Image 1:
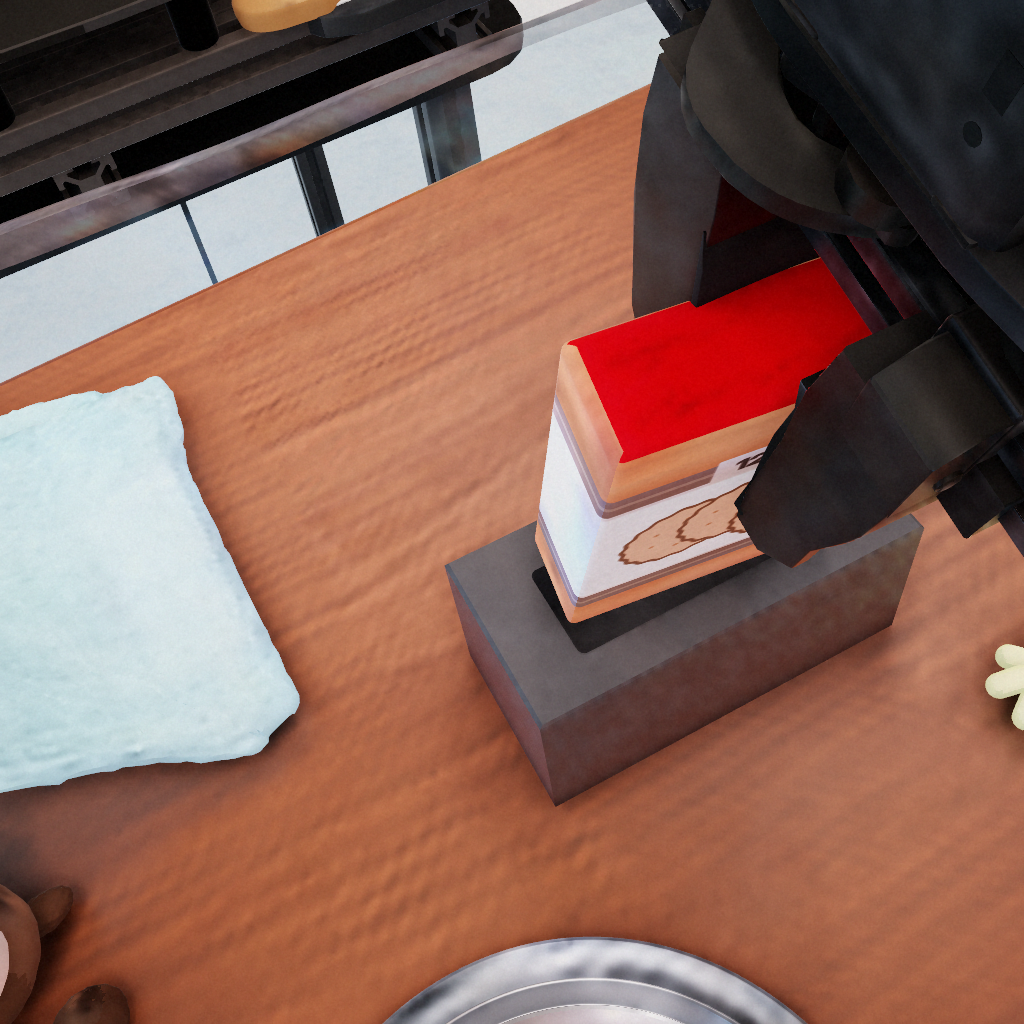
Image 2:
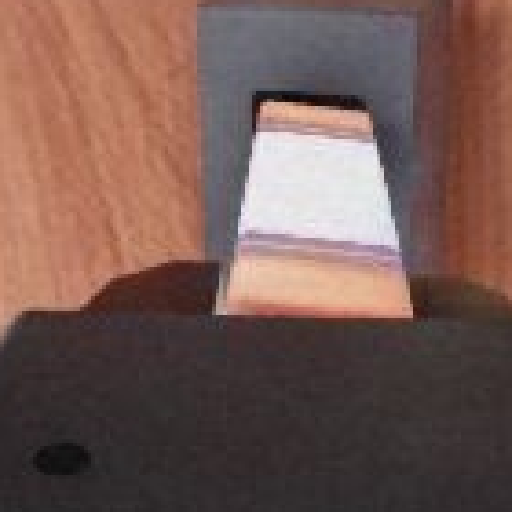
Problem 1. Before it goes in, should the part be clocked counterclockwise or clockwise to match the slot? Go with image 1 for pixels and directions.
counterclockwise
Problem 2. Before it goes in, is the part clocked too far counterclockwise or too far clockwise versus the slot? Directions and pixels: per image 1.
clockwise
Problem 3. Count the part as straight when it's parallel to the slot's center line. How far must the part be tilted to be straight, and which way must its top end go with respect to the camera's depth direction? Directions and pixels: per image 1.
14 degrees, top end away from the camera
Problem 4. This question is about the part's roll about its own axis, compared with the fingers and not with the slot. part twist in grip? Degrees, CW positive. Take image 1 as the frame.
+6°
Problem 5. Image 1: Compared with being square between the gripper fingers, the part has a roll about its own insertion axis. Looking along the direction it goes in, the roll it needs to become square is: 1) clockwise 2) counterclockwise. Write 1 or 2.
2
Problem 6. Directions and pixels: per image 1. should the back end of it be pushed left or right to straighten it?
left
